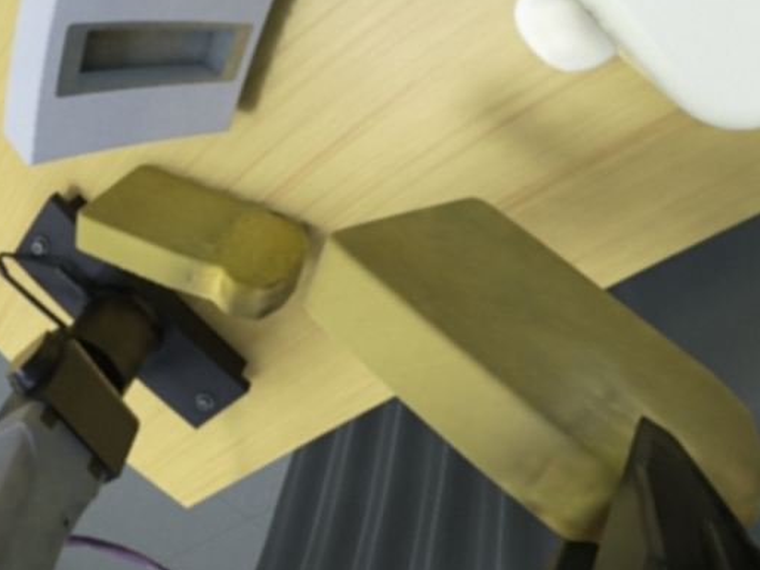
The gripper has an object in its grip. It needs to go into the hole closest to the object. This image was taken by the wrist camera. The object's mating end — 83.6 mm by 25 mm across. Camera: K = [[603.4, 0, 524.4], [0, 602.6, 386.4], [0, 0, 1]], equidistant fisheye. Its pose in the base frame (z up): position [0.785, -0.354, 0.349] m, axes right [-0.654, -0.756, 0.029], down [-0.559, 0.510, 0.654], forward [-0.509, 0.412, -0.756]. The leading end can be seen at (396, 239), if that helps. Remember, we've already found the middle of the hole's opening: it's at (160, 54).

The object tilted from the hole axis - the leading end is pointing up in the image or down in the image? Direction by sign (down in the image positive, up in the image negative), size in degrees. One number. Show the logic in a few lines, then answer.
Leading end at (396, 239)
50 mm back along its center line: (515, 333)
If it were straight, that would be at (517, 332)
The difference has a component of 1.8 px down in the image
At about 3.3 px/mm, that's 1.8 / 3.3 = 0.5 mm
Its tail end leans asin(0.5 / 50) = 1° that way, so its leading end points up in the image
Final answer: -1
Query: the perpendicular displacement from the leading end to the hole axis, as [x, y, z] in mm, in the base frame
[-4.8, -0.9, -8.3]
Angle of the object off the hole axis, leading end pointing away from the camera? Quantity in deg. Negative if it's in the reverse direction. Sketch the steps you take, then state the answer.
If it were straight, the object would be seen about 66° from end-on
It's seen about 65° from end-on
Its tail end leans 66 - 65 = 1° toward the camera, so its leading end points away from the camera
Final answer: 1
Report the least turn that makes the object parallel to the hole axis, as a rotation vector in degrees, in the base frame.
[0, -1, 0]
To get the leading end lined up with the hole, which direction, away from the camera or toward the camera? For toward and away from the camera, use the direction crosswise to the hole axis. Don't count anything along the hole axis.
away
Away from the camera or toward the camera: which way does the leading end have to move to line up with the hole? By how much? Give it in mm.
away, 8.7 mm
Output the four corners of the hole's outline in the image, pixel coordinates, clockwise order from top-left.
(87, 29), (237, 28), (222, 76), (75, 89)
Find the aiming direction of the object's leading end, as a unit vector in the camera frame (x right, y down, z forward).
[-0.77, -0.63, 0.12]
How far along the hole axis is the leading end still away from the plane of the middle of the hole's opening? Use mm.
165.8 mm
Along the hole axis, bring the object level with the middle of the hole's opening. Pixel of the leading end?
(144, 53)
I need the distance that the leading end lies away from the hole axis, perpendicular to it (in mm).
9.7 mm
